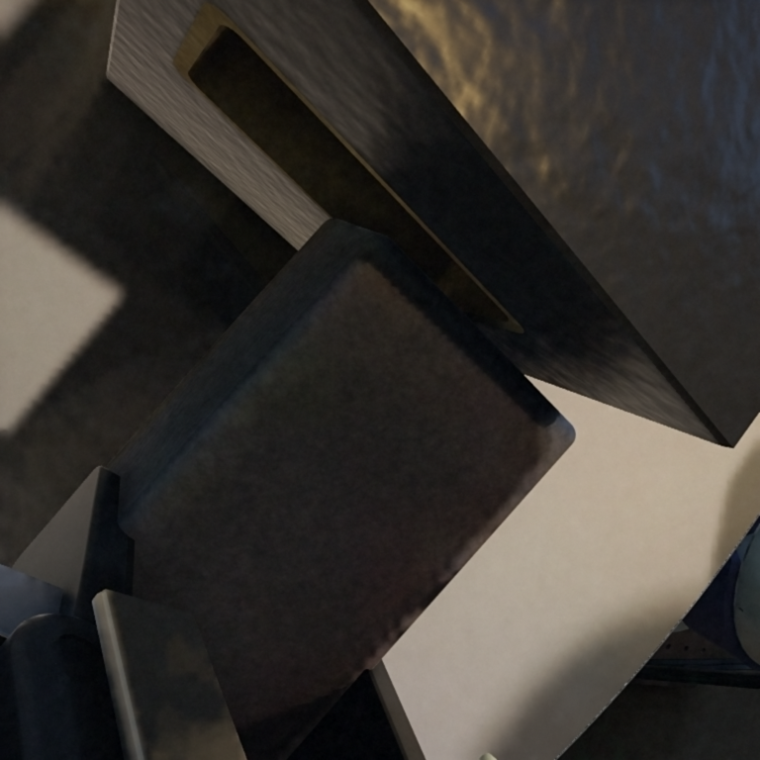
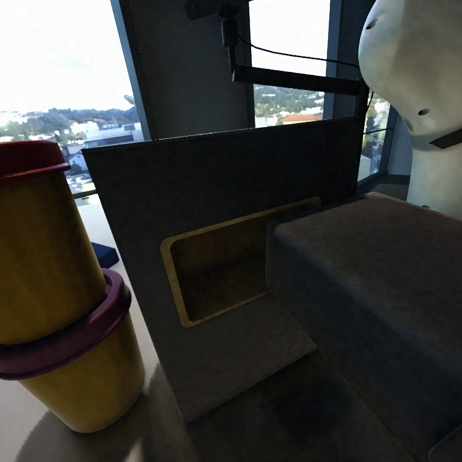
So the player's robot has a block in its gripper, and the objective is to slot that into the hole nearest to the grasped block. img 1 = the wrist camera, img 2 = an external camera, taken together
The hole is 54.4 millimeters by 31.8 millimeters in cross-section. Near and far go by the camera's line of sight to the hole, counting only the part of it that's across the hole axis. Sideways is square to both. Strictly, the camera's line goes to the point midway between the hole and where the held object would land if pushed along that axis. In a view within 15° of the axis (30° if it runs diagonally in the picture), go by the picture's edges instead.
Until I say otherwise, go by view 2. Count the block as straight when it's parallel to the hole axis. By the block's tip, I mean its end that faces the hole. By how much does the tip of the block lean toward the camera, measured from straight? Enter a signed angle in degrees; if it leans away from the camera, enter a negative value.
4.1°
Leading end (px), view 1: (458, 321)
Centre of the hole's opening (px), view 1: (347, 197)

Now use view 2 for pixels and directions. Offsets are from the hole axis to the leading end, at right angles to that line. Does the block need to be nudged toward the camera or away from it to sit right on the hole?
Toward it
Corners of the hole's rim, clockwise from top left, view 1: (224, 18), (515, 324), (417, 299), (184, 75)

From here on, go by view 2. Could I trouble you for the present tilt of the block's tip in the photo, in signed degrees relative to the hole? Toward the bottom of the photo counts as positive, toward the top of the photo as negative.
-5.5°

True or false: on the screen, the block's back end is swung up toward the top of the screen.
False
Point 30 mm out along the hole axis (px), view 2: (319, 316)
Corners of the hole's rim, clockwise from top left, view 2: (167, 242), (316, 200), (312, 271), (189, 324)

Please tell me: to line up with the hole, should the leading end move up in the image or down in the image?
Down

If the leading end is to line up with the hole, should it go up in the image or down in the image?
Down
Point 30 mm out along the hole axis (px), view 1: (221, 353)
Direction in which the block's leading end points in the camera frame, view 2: [-0.42, -0.45, 0.79]
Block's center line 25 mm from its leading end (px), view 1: (359, 433)
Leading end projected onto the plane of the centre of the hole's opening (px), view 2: (314, 234)
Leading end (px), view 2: (318, 236)
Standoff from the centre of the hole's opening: 2.1 mm
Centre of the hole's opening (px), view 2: (254, 260)
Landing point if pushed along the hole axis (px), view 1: (466, 312)
